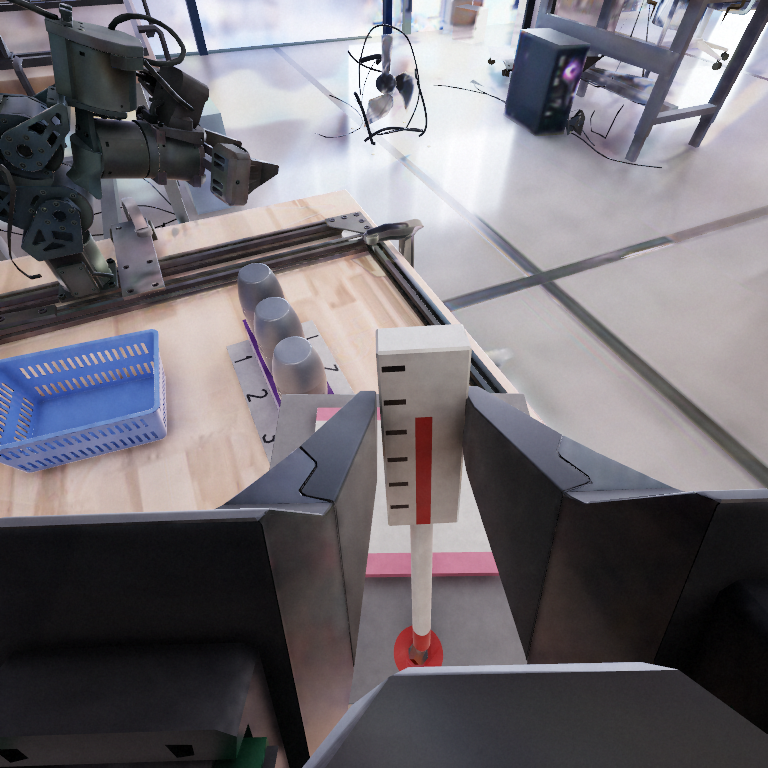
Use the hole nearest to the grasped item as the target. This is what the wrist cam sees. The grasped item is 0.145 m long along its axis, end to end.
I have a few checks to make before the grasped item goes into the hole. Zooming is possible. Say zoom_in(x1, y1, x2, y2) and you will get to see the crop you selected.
zoom_in(360, 590, 460, 690)
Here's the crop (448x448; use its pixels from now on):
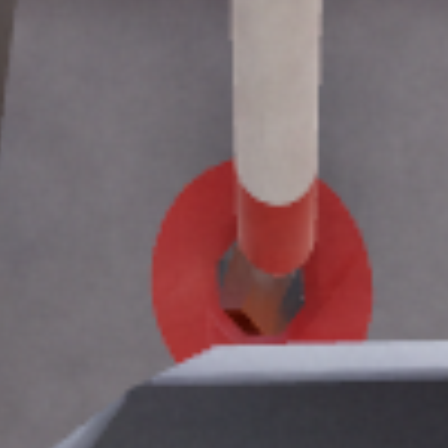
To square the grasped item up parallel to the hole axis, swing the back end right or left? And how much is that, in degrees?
right, 4°
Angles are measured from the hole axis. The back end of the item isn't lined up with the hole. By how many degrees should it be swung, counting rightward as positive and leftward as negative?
+4°
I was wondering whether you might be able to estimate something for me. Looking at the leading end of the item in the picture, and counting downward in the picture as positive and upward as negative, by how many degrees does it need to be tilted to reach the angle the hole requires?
-15°
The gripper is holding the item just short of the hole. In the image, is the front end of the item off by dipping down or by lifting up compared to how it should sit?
down
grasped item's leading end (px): (276, 252)
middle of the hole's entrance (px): (261, 281)
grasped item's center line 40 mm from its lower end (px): (275, 20)
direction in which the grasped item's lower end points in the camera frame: [0.05, 0.81, 0.58]
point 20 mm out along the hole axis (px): (277, 245)
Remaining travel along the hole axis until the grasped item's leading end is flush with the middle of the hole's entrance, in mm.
Hard to tell from nearly end-on: probably 3 to 27 mm. A side view would settle it.
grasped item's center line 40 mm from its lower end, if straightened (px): (317, 161)
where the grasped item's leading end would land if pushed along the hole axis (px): (260, 285)
